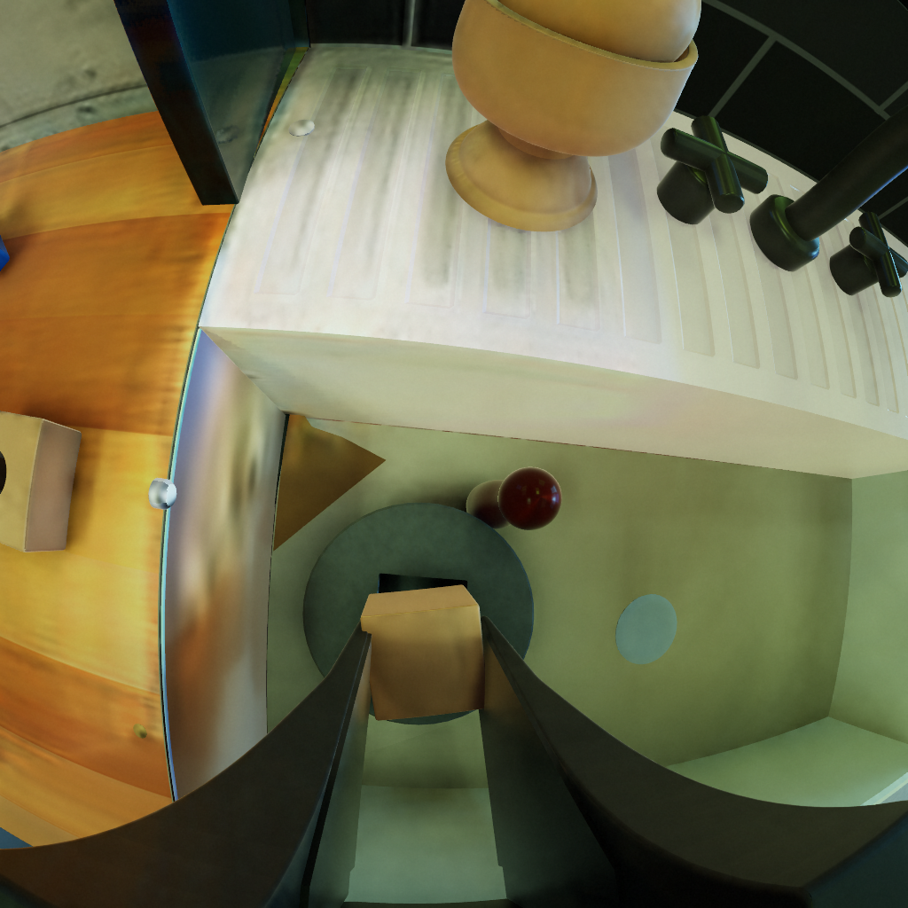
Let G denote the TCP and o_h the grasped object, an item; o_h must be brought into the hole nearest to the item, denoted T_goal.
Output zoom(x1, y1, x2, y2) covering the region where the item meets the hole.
zoom(350, 510, 530, 690)
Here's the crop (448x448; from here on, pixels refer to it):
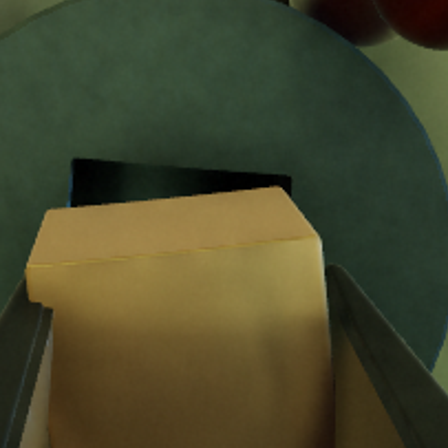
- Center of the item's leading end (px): (176, 309)
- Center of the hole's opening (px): (173, 273)
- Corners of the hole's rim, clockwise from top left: (71, 157), (292, 175), (273, 381), (55, 366)
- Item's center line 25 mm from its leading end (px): (186, 374)
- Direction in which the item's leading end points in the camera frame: [-0.11, 0.11, 0.99]
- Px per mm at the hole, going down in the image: 7.0
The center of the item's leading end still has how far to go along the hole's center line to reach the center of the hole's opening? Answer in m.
Hard to tell from nearly end-on: about 0.0110 to 0.0270 m. A side view would help.
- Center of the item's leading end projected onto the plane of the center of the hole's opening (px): (171, 286)
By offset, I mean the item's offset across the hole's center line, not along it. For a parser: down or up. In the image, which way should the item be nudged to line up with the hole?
up
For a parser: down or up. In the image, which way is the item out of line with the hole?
down
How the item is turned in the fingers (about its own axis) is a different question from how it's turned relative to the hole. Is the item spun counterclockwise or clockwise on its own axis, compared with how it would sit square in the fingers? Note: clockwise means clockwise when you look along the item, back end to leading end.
Counterclockwise
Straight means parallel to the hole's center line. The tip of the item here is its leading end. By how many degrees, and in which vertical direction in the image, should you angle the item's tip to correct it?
2° down
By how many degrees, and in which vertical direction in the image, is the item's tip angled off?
2° up
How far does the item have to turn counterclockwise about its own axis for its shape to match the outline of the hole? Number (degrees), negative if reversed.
-11
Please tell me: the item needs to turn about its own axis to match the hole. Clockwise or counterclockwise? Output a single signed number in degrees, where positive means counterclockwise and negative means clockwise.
-11
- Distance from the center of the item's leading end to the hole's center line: 0.0018 m
